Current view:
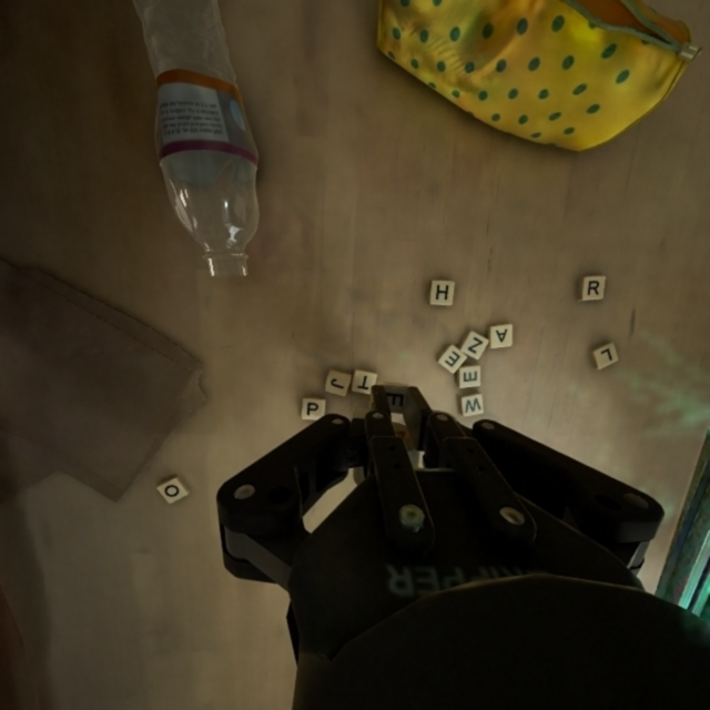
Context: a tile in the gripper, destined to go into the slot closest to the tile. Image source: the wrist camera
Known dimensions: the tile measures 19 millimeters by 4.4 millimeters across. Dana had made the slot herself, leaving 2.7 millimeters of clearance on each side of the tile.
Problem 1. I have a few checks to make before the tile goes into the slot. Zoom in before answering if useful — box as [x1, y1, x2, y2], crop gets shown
[330, 350, 450, 470]
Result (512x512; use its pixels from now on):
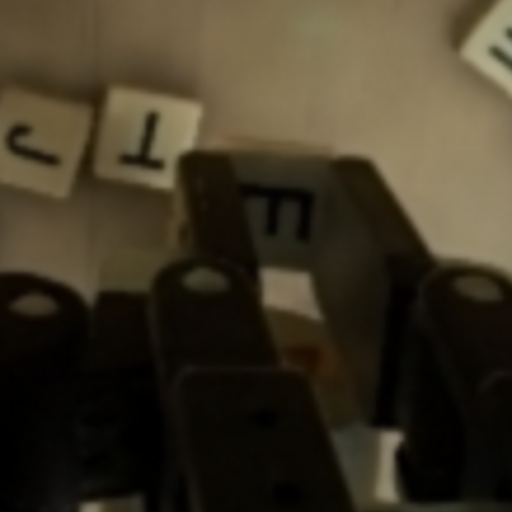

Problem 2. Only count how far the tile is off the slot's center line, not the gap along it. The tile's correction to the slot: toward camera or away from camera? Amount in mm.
Toward camera, 4 mm.

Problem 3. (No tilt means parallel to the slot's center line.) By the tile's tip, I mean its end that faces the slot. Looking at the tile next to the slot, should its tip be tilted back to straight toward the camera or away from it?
Its tip should be tilted back toward the camera.

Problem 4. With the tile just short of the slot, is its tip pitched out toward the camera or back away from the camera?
Back away from the camera

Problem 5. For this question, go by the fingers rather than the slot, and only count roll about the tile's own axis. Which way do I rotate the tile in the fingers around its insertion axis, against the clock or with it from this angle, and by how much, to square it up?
Against the clock, 9°

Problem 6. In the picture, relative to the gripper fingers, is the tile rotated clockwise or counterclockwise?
It's rotated clockwise.
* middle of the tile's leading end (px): (264, 264)
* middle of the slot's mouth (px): (246, 360)
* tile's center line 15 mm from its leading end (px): (273, 170)
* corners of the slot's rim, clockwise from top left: (160, 343), (319, 345), (335, 377), (168, 375)
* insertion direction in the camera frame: [-0.04, 0.98, 0.19]
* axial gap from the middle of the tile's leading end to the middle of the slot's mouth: 14 mm
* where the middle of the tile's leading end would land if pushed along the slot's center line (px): (257, 350)
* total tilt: 5 deg
